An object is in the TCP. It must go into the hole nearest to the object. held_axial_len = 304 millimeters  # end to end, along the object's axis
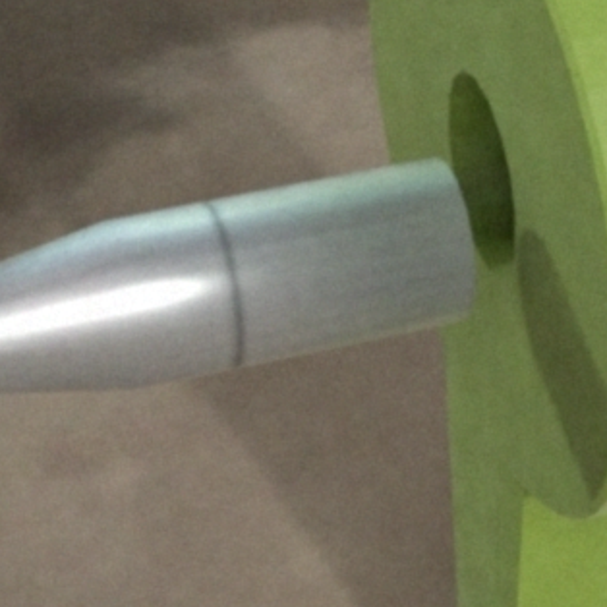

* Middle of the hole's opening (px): (481, 174)
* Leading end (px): (451, 238)
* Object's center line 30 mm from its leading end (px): (118, 313)
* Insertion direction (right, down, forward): [0.95, -0.22, 0.23]
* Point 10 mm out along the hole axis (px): (376, 199)
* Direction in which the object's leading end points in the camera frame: [0.95, -0.21, 0.24]
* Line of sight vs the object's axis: 74 deg
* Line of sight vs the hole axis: 74 deg
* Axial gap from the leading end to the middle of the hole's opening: 5.4 mm
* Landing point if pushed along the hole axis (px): (508, 224)
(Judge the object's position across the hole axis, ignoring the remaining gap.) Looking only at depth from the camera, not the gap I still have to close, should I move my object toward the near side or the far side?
Toward the far side.
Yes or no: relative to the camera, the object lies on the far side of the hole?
No
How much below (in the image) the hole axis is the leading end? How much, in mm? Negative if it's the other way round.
4.9
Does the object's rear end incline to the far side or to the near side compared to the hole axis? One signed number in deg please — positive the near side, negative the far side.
1
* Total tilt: 1 deg
